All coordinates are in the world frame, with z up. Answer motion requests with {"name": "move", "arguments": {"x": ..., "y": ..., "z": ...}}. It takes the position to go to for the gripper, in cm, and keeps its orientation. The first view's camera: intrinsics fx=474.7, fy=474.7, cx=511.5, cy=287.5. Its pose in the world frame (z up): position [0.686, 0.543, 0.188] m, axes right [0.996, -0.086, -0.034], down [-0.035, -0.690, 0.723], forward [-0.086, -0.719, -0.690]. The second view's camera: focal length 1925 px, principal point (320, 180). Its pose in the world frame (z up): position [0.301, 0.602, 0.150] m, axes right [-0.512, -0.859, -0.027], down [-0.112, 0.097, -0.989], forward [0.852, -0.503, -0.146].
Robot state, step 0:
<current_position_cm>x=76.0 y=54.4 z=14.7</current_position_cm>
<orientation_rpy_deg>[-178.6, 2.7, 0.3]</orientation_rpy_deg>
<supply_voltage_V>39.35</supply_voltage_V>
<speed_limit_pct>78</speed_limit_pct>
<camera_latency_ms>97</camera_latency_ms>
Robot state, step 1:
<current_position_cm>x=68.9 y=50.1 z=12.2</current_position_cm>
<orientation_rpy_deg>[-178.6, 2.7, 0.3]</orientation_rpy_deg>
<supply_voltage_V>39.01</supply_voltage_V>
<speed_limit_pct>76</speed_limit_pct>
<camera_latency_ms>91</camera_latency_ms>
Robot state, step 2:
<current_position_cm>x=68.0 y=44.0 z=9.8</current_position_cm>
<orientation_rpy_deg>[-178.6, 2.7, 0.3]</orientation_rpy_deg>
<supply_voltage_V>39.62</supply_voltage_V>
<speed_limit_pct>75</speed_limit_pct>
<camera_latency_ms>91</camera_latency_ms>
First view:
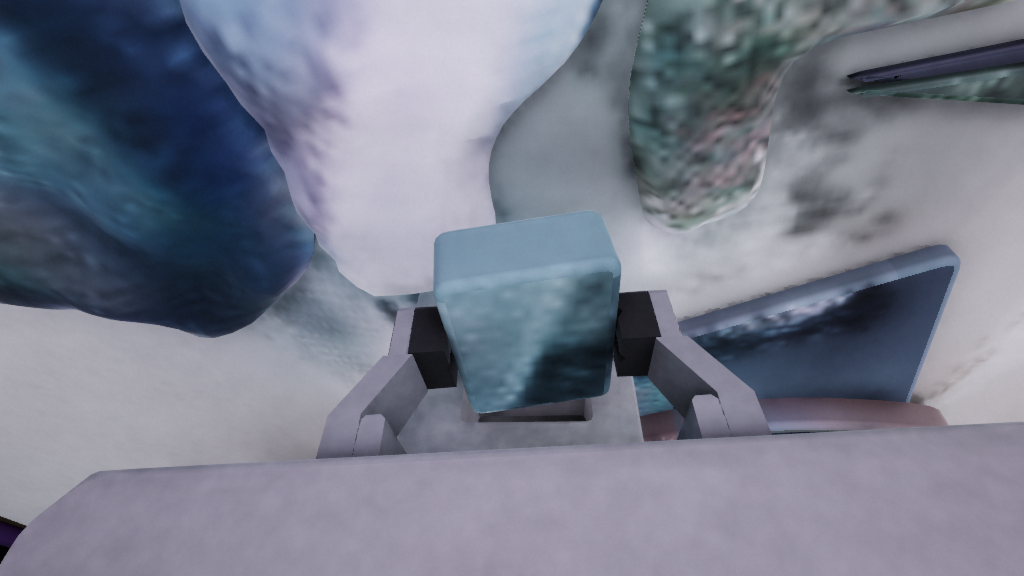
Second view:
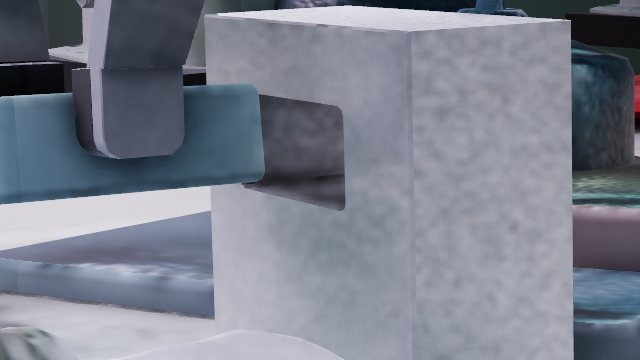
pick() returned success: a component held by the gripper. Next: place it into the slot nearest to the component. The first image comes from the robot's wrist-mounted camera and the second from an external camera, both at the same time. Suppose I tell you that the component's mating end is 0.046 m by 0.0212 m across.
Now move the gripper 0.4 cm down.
{"name": "move", "arguments": {"x": 68.0, "y": 44.0, "z": 9.4}}
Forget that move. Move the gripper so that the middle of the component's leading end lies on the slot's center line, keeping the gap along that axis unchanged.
{"name": "move", "arguments": {"x": 67.5, "y": 44.0, "z": 9.4}}
